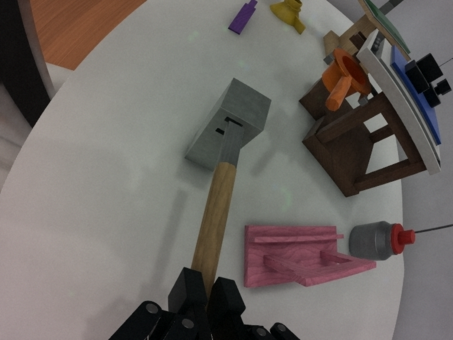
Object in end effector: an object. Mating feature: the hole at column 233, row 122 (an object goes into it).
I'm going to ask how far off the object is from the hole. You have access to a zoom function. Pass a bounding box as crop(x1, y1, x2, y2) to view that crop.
crop(190, 80, 290, 180)
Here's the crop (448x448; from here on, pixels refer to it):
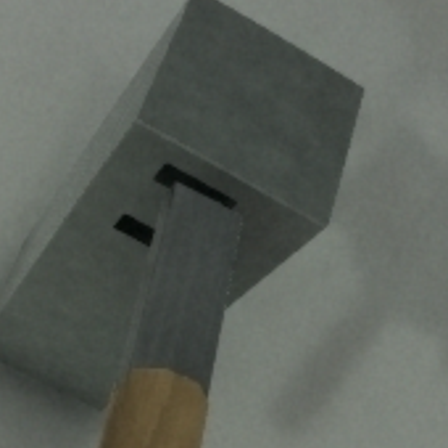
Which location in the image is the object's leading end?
(203, 204)
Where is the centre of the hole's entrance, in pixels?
(195, 190)
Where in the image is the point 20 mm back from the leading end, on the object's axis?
(175, 333)
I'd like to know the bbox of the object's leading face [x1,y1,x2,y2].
[163, 179, 244, 228]
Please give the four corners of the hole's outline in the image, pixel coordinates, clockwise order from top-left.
(166, 162), (238, 202), (222, 218), (151, 179)
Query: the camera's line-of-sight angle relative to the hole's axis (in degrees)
53
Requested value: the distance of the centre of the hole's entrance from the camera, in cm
13.8 cm
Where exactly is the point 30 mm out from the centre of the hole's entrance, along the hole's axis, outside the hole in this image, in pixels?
(125, 377)
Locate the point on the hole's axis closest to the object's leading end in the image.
(180, 229)
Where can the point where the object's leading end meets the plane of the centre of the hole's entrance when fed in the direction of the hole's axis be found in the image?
(218, 164)
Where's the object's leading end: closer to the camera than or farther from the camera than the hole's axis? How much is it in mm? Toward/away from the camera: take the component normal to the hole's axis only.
7.2 mm closer
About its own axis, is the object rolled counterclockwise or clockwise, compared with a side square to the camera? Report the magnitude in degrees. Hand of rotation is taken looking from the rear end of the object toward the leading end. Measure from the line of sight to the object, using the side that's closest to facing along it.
22° clockwise
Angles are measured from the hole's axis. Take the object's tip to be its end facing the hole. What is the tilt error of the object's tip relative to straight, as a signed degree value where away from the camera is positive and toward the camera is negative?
+5°
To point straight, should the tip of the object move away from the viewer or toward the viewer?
toward
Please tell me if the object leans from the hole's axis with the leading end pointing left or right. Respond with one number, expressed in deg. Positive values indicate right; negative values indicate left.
-6
